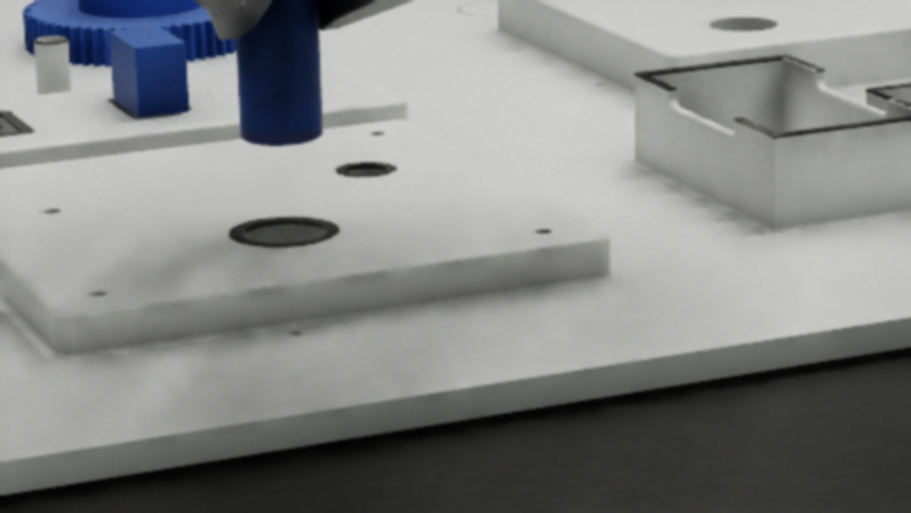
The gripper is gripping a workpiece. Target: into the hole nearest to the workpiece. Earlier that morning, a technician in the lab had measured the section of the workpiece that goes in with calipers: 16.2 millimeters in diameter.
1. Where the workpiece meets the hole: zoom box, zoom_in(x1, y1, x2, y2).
zoom_in(60, 0, 490, 430)
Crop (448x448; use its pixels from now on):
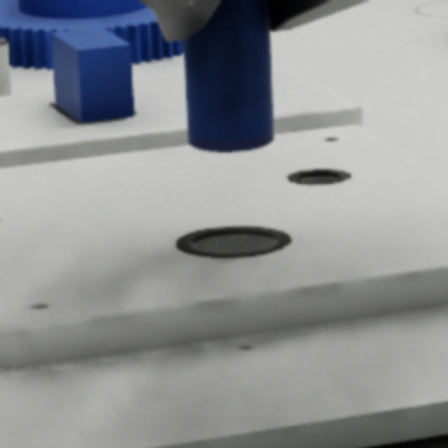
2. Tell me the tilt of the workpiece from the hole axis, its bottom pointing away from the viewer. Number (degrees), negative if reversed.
0
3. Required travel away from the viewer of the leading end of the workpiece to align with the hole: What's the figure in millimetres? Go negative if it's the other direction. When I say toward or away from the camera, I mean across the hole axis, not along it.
-0.3
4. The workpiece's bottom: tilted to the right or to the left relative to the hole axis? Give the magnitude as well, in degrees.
0°
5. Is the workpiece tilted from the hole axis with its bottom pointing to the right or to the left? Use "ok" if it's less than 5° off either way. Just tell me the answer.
ok
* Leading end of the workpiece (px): (231, 142)
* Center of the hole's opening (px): (234, 241)
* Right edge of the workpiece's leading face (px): (274, 140)
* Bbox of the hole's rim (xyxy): [188, 229, 279, 254]
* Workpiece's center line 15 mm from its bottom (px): (227, 64)
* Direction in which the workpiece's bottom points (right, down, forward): [0.03, 0.96, 0.28]
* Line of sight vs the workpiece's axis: 76°
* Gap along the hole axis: 19.3 mm
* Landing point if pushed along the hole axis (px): (235, 241)
